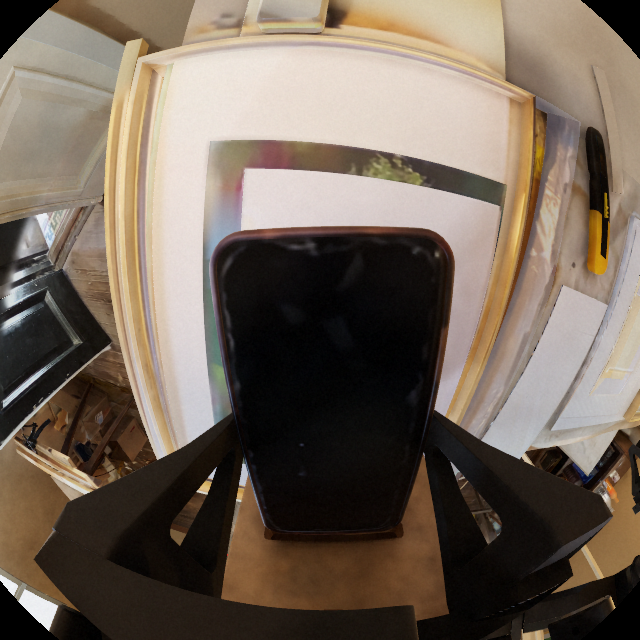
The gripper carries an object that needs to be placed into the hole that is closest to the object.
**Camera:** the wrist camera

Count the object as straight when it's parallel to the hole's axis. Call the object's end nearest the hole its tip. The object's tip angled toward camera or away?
toward
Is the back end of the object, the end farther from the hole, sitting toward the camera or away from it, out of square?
Away from it
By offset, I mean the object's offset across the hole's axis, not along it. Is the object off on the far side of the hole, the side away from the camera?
Yes
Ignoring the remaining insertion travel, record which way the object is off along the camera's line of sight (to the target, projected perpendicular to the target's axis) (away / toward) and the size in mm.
Away, 1.8 mm
